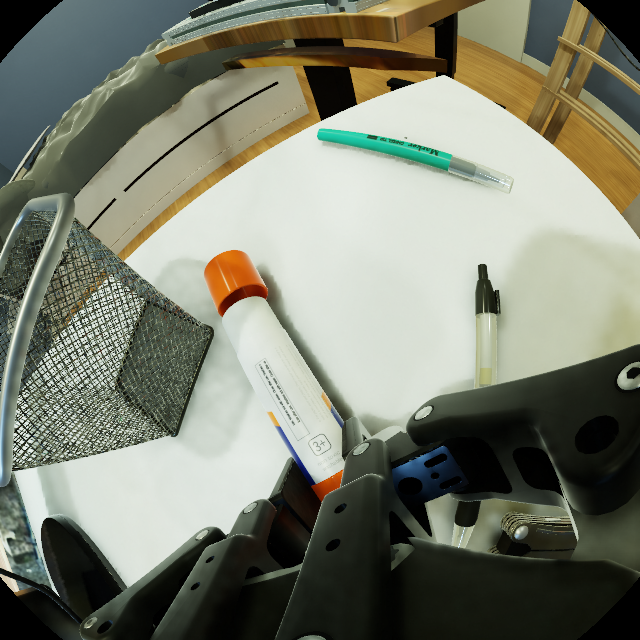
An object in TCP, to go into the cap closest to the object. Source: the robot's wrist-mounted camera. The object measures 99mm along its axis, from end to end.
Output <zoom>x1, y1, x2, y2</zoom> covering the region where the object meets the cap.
<zoom>150, 170, 450, 470</zoom>
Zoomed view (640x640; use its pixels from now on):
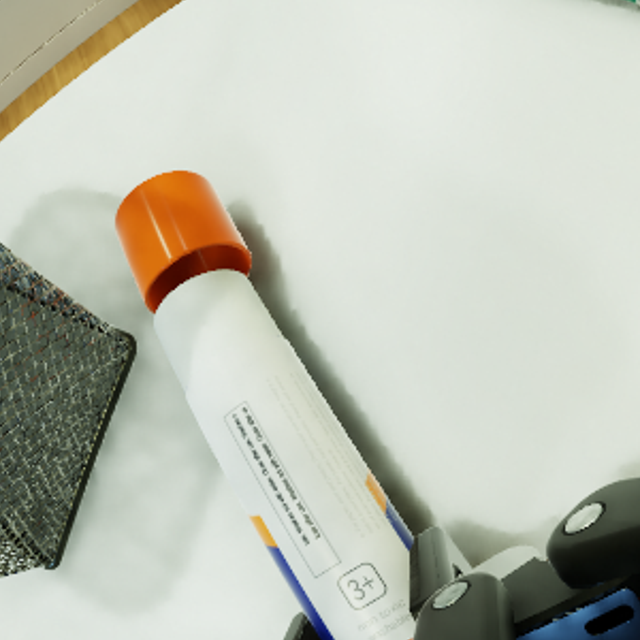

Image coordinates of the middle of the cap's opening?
(199, 282)

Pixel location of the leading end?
(203, 307)

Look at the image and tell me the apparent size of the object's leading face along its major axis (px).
106 px

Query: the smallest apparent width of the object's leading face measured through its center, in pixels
58 px

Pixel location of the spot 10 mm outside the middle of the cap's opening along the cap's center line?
(216, 316)

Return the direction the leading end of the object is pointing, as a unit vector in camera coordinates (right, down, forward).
[-0.52, -0.75, 0.40]

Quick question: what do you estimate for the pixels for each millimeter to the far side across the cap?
2.2

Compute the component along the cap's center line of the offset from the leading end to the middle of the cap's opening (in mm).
5.0 mm

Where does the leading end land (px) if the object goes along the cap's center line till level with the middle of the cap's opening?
(195, 290)

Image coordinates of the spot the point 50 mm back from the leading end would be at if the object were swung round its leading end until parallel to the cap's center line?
(304, 500)

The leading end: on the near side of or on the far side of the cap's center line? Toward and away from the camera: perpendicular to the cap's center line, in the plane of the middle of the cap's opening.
Far side

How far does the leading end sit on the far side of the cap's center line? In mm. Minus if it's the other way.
2.3

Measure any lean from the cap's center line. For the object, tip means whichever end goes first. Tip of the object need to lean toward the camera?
Yes
